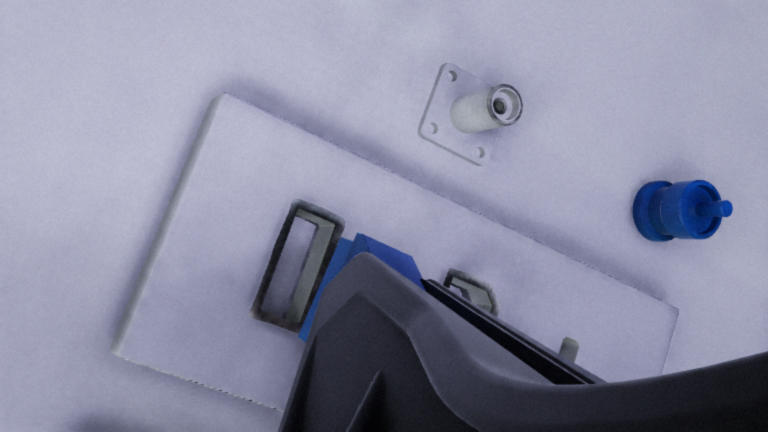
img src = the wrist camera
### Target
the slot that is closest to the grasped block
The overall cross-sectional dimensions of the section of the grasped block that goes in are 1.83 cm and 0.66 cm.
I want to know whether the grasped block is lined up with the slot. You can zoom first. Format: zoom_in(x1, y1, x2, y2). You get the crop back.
zoom_in(170, 152, 450, 432)
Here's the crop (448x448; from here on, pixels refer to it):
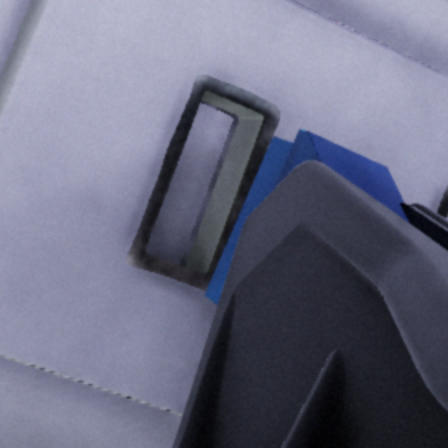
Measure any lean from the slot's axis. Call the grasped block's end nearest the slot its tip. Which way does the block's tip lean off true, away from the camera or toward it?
Away
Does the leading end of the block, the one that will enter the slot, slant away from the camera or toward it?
away
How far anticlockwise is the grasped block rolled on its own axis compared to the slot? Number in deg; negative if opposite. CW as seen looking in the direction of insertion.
-1
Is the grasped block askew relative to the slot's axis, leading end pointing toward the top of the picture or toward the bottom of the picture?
Up
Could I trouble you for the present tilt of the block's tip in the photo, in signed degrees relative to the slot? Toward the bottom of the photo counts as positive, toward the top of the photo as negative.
-7°
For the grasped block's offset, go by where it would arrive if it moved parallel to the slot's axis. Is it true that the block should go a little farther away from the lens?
No
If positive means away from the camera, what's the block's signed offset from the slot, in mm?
+1 mm
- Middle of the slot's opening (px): (207, 182)
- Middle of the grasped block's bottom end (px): (265, 226)
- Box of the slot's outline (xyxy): [143, 87, 267, 277]
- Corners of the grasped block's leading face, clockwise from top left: (273, 135), (325, 159), (258, 316), (203, 295)
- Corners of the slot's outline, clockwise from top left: (204, 87), (267, 114), (209, 277), (143, 252)
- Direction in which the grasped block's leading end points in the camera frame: [-0.38, -0.09, 0.92]
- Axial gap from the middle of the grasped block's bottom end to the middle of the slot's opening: 16 mm
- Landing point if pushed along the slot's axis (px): (213, 220)
